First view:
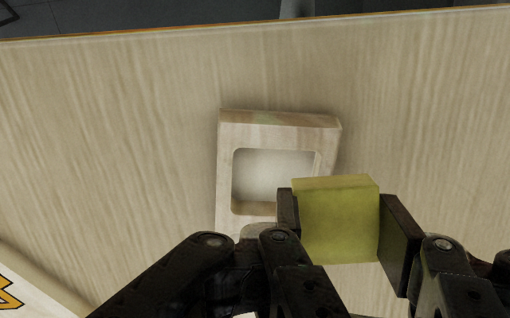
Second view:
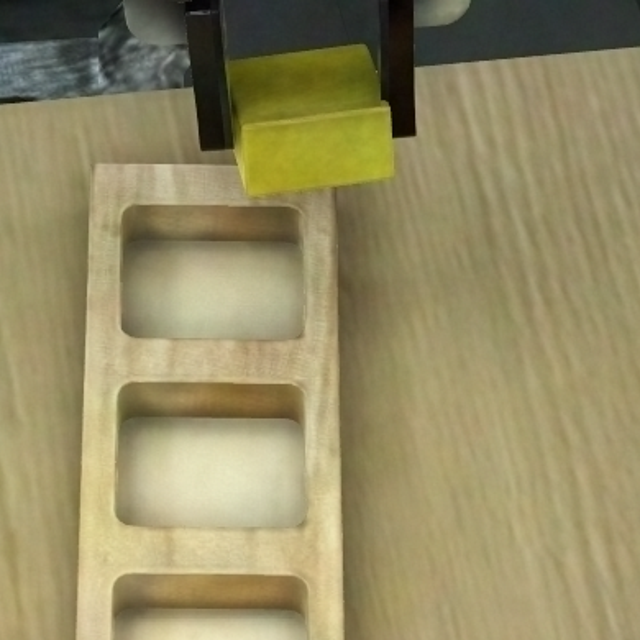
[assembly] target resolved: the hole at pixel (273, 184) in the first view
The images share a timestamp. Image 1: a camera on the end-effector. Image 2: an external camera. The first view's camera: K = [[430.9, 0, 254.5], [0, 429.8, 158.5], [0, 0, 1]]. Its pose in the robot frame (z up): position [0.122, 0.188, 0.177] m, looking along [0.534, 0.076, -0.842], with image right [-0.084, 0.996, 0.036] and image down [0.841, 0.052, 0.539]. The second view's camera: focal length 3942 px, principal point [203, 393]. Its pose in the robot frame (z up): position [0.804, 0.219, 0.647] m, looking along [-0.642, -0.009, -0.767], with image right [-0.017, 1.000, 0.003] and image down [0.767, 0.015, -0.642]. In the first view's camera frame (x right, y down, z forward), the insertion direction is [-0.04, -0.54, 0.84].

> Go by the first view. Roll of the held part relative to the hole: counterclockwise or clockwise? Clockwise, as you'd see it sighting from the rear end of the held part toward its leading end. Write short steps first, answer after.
Across its leading end, its midline runs from [292, 213] to [369, 208]
Matched to the hole, that would run from [292, 207] to [368, 214]
So it's rolled about 9° counterclockwise
Final answer: counterclockwise
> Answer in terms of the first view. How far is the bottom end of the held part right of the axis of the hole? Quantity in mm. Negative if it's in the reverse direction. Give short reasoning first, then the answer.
Leading end at [330, 210], hole at [273, 184]
Gap along the axis ≈ 27.6 mm
Pushed straight in, it lands at [319, 172]
Its miss has a component of 47.4 px right
Scale that way ≈ 2.16 px/mm
Offset = 47.4 / 2.16 = 21.9 mm
Final answer: 21.9
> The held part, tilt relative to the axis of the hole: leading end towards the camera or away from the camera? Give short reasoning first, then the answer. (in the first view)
If it were straight, the held part would be seen about 41° from end-on
It's seen about 23° from end-on
Its rear end leans 41 - 23 = 18° towards the camera, so its leading end points away from the camera
Final answer: away
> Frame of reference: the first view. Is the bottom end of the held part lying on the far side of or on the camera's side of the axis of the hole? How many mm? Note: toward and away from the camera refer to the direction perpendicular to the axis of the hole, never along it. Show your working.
The first view: leading end at [330, 210], hole at [273, 184]
The second view: leading end at [310, 155], hole at [211, 270]
Let g be the gap along the axis, d the offset away from the first view's camera, and s the offset to the right in the first view
s ≈ 21.9 mm
In the first view it looks 13.3 mm out along the axis: 0.59 g + 0.8 d - 0.07 s = 13.3
In the second view it looks 24.3 mm out along the axis: 0.67 g - 0.72 d + 0.21 s = 24.3
Solving: g = 27.5 mm, d = -1.8 mm
Final answer: camera's side, 1.8 mm
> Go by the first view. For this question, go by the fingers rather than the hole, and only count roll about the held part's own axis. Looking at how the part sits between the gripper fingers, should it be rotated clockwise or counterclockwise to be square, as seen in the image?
Clockwise
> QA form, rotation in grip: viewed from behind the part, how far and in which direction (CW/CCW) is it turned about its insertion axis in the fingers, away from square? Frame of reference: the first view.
7° CCW
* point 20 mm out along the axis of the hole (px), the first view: [277, 212]
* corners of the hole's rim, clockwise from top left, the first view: [233, 147], [322, 152], [309, 218], [228, 214]
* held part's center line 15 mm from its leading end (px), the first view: [336, 225]
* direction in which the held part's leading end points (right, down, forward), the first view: [0.02, -0.25, 0.97]
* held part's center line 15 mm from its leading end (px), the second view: [305, 92]
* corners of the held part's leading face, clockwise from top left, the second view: [226, 132], [370, 113], [395, 180], [247, 200]
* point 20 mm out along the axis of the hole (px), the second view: [212, 207]
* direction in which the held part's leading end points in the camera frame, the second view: [0.08, 0.85, 0.53]
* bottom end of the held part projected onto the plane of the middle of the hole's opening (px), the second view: [307, 243]
